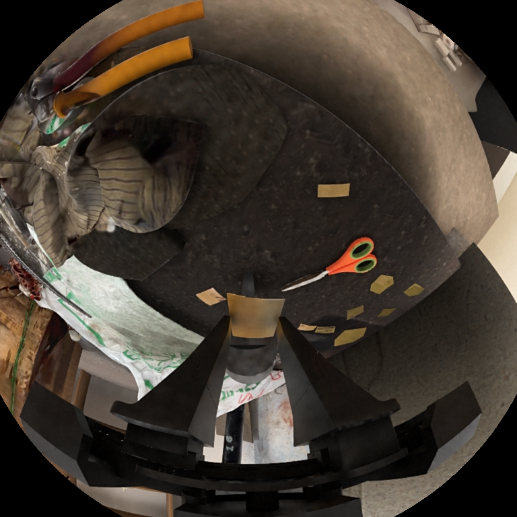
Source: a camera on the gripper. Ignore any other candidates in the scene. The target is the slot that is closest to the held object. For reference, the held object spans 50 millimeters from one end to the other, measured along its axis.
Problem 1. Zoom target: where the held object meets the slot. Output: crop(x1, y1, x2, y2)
crop(210, 260, 330, 380)
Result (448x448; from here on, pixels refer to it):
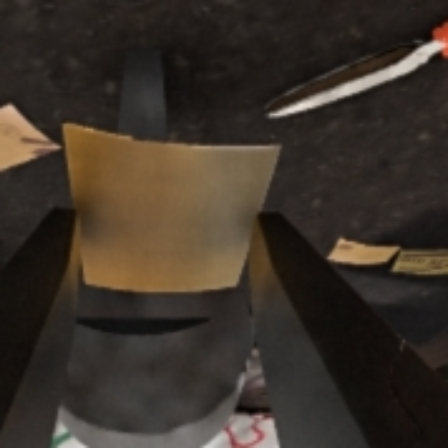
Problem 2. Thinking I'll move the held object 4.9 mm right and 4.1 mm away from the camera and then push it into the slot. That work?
No. That move goes the wrong way. Shift the held object 4.9 mm left and 4.1 mm away from the camera. Then guide it straight in.
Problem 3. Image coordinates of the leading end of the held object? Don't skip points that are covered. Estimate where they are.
(161, 289)
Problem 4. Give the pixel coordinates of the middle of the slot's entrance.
(139, 327)
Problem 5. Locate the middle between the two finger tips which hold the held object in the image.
(173, 224)
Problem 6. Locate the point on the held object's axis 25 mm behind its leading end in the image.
(160, 224)
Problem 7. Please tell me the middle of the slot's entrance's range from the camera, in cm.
16.8 cm
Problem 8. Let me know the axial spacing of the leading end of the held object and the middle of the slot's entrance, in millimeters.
29.0
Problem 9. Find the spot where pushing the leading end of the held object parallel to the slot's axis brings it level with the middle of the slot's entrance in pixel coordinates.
(163, 342)
